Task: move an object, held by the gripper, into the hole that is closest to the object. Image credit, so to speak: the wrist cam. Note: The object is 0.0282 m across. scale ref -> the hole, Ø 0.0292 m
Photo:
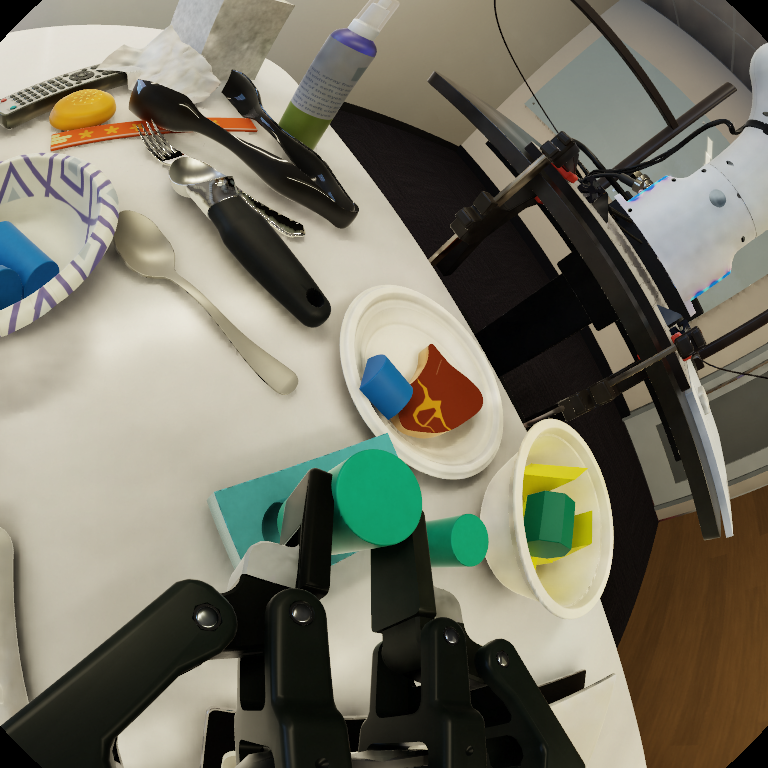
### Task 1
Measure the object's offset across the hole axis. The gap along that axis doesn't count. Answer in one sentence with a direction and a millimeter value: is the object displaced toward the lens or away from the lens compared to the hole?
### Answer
It is displaced 3.0 mm away from the lens.

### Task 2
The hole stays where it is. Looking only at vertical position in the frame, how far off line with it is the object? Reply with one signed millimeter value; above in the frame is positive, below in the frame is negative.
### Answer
+1.1 mm

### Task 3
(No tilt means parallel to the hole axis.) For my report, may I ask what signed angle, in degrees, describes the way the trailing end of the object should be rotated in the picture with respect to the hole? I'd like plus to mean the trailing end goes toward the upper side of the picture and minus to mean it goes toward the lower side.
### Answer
-4°

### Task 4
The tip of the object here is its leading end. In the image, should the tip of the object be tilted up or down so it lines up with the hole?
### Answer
up
